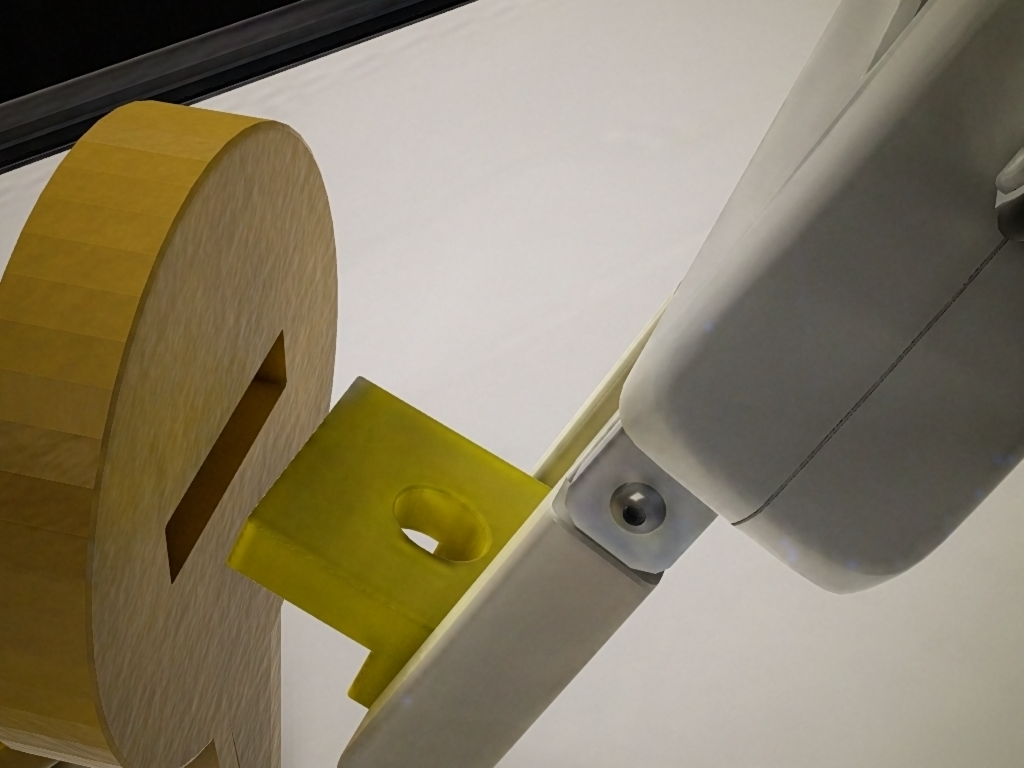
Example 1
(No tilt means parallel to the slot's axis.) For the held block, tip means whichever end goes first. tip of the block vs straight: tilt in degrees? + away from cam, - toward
-11°

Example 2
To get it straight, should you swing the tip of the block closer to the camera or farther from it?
farther

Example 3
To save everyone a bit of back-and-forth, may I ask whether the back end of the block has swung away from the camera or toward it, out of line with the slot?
Away

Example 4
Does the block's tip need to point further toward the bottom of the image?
Yes

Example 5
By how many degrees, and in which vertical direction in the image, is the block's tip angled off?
19° up

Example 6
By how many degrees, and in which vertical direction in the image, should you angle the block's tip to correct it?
19° down
